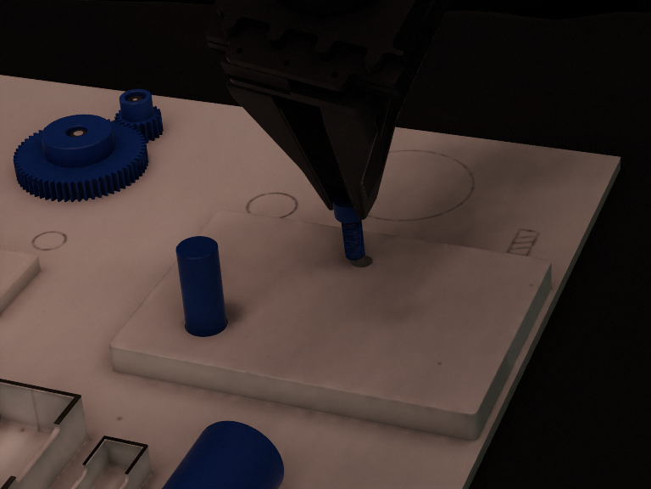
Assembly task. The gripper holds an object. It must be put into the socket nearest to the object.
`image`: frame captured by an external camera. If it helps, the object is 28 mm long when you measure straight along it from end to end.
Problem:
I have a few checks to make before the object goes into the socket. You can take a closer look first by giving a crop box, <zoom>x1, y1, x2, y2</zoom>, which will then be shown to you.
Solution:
<zoom>310, 180, 430, 300</zoom>
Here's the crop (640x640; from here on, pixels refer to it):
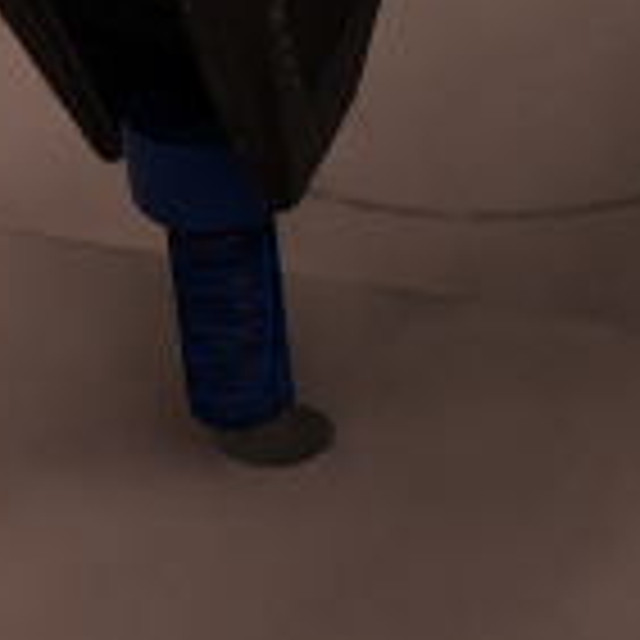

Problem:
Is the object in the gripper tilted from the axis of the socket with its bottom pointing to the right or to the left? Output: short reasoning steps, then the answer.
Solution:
Bottom at (240, 398)
20 mm back along its center line: (214, 187)
If it were straight, that would be at (226, 176)
The difference has a component of 12.3 px to the left
At about 13.23 px/mm, that's 12.3 / 13.23 = 0.9 mm
Its top leans asin(0.9 / 20) = 3° that way, so its bottom points to the right
Final answer: right

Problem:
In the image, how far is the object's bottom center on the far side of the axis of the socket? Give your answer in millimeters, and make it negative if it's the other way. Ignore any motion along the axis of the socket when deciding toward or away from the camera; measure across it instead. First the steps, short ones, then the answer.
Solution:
Bottom at (240, 398), socket at (274, 433)
Gap along the axis ≈ 3.6 mm
Pushed straight in, it lands at (243, 437)
Its miss has a component of 1.4 px nearer to the camera
Scale that way ≈ 7.13 px/mm
Offset = 1.4 / 7.13 = 0.2 mm
Final answer: -0.2

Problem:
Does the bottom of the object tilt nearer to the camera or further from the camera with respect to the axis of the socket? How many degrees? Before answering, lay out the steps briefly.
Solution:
If it were straight, the object would be seen about 57° from end-on
It's seen about 53° from end-on
Its top leans 57 - 53 = 4° nearer to the camera, so its bottom points further from the camera
Final answer: 4° further
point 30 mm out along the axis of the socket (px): (253, 101)
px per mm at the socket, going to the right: 13.0
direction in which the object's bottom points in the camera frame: [0.11, 0.80, 0.59]
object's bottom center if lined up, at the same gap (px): (272, 394)
